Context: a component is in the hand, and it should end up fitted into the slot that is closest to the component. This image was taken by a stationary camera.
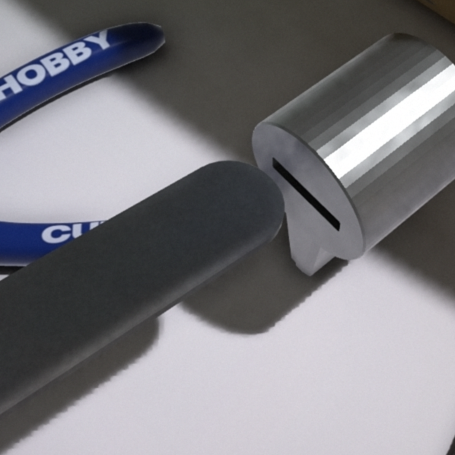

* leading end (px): (272, 182)
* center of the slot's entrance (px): (305, 194)
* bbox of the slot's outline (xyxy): [272, 156, 340, 232]
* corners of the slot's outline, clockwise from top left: (272, 156), (340, 222), (339, 232), (272, 166)
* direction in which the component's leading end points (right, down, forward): [0.70, -0.48, 0.53]
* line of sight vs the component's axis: 64 degrees
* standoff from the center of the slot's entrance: 8.0 mm
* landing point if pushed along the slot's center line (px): (299, 162)
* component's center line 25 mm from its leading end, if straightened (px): (179, 250)
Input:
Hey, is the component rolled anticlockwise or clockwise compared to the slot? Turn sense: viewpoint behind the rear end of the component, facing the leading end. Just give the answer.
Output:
clockwise
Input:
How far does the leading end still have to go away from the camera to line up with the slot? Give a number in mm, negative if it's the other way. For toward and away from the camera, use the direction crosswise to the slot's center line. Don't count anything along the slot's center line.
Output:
9.0
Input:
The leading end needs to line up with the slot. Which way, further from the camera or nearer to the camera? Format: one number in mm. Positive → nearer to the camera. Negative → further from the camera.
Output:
-9.0
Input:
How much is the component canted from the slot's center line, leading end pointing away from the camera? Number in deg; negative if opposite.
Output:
7
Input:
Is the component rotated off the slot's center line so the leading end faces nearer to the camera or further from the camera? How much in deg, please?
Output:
further, 7 degrees
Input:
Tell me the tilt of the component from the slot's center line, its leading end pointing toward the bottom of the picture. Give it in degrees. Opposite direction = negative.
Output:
4
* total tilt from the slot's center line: 8 degrees
